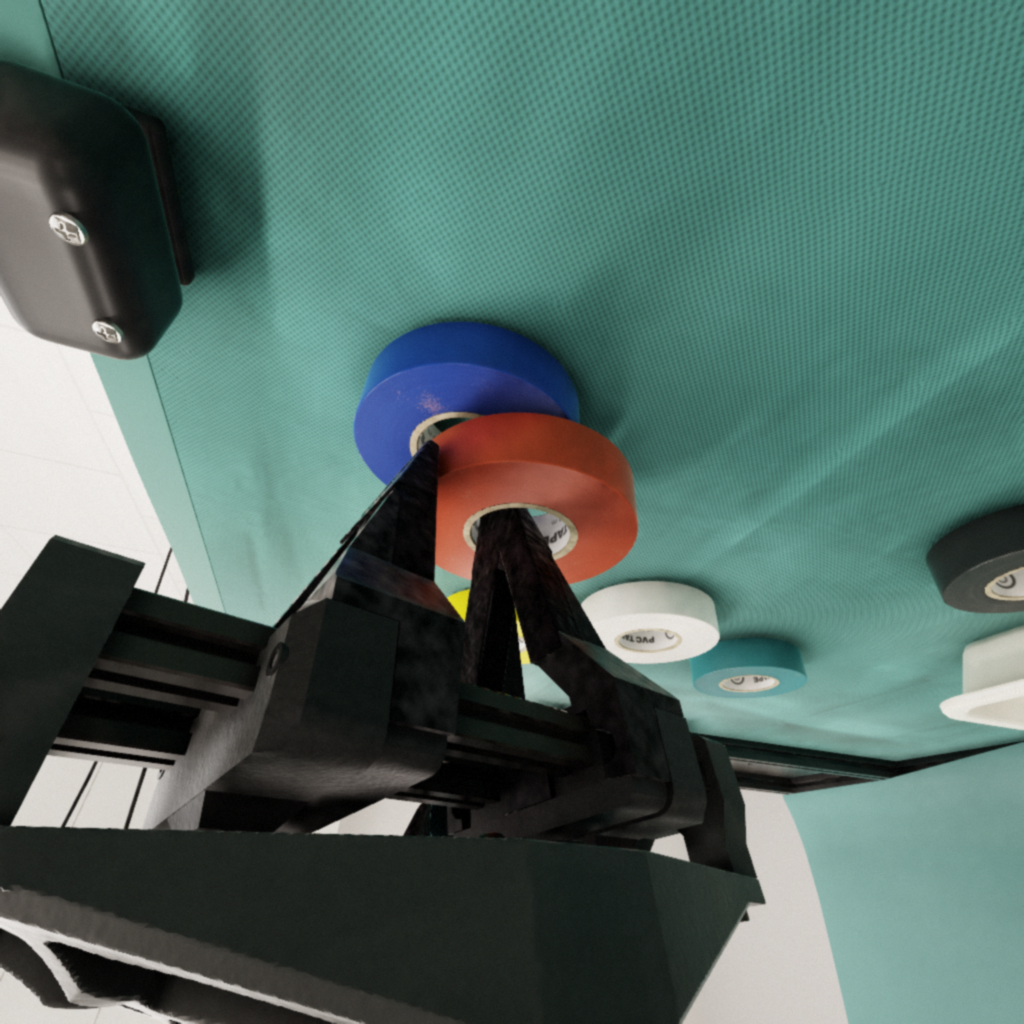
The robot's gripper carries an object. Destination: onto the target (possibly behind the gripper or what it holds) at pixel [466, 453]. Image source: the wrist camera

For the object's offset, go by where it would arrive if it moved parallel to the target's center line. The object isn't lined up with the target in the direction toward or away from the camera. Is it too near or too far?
Too far
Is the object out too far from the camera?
Yes
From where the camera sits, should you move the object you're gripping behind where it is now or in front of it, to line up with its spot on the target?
In front
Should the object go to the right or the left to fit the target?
It should go to the left.
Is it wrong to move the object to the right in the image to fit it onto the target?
Yes
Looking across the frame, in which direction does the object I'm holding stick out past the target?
To the right.
